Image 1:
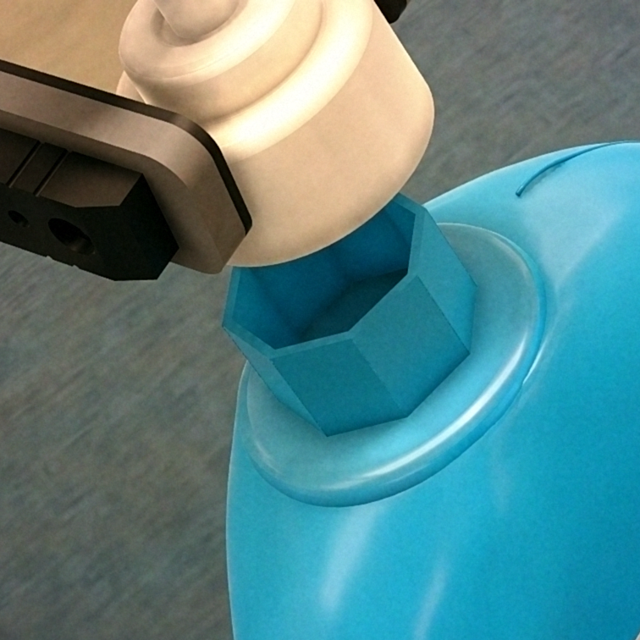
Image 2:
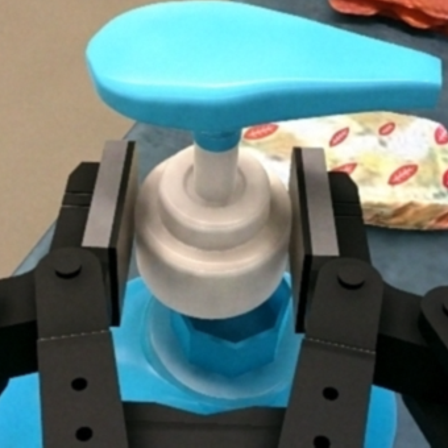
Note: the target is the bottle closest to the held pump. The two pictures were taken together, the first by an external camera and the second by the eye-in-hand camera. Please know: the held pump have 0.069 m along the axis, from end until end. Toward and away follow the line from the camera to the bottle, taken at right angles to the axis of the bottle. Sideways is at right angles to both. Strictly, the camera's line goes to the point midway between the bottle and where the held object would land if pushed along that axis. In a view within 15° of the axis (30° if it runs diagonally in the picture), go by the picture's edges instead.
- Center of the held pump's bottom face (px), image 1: [304, 158]
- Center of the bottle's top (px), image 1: [322, 266]
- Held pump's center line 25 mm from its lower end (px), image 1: [210, 17]
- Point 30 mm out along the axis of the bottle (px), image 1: [211, 107]
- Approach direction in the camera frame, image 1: [0.45, 0.63, 0.64]
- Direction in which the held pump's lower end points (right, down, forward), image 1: [0.45, 0.64, 0.63]
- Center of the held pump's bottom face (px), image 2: [211, 251]
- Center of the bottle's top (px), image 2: [231, 293]
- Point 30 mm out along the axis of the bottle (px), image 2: [238, 223]
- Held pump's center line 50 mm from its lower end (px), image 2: [217, 110]
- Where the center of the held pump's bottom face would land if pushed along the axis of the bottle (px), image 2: [209, 284]
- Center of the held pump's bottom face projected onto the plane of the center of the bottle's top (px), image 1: [357, 236]

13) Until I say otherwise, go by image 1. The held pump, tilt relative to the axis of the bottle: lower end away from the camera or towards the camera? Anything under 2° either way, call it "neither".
neither

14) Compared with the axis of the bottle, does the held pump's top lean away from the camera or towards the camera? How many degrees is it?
Away, 1°

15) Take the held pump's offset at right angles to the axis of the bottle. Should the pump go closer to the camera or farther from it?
Closer

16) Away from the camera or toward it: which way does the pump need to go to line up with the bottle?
toward

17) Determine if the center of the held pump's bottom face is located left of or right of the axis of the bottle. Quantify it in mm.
Right, 5.8 mm

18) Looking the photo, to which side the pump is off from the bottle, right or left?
Right

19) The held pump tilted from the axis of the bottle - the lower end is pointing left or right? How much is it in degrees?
0°
